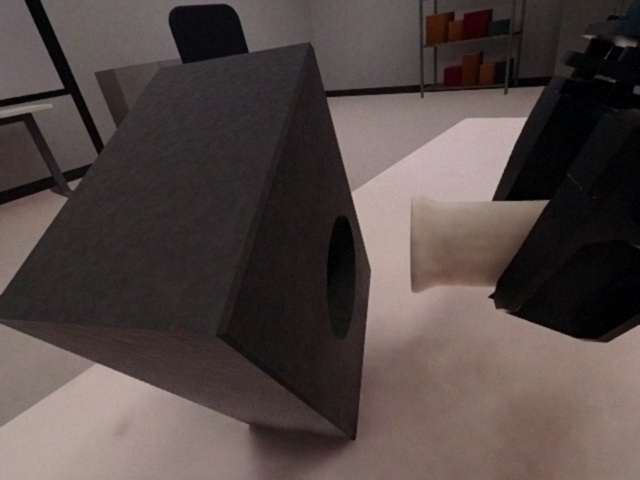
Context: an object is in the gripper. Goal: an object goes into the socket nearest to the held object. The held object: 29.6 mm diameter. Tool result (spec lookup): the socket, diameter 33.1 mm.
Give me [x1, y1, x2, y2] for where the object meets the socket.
[260, 60, 600, 400]
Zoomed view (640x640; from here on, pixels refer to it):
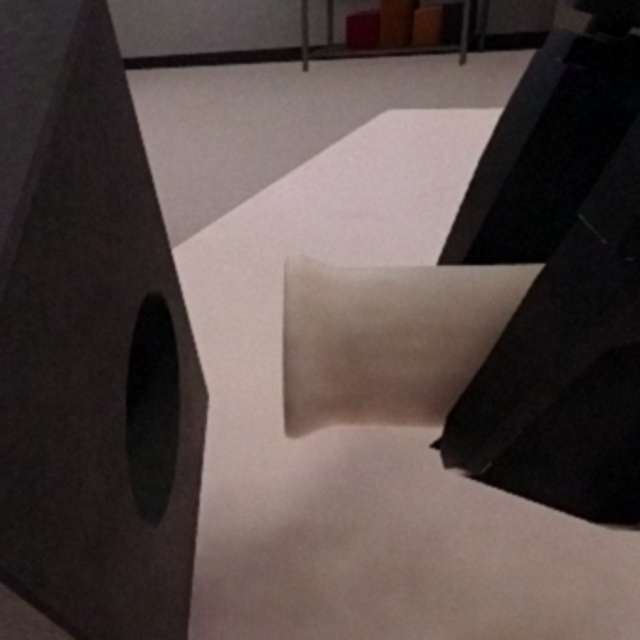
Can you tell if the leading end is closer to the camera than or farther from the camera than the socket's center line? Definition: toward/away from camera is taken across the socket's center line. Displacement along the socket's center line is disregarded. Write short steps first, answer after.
Leading end at (285, 345), socket at (157, 407)
Gap along the axis ≈ 16.8 mm
Pushed straight in, it lands at (182, 346)
Its miss has a component of 24.4 px farther from the camera
Scale that way ≈ 1.33 px/mm
Offset = 24.4 / 1.33 = 18.3 mm
So: Farther
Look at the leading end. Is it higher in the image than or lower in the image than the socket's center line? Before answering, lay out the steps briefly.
Leading end at (285, 345), socket at (157, 407)
Gap along the axis ≈ 16.8 mm
Pushed straight in, it lands at (182, 346)
Its miss has a component of 60.9 px up in the image
Scale that way ≈ 6.49 px/mm
Offset = 60.9 / 6.49 = 9.4 mm
So: Higher
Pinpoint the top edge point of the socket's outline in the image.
(157, 290)
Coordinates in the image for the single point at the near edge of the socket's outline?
(125, 414)
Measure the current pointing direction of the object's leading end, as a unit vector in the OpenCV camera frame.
[-0.96, -0.01, 0.27]
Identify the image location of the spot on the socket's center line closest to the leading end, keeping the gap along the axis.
(279, 410)
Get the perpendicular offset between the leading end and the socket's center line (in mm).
20.6 mm
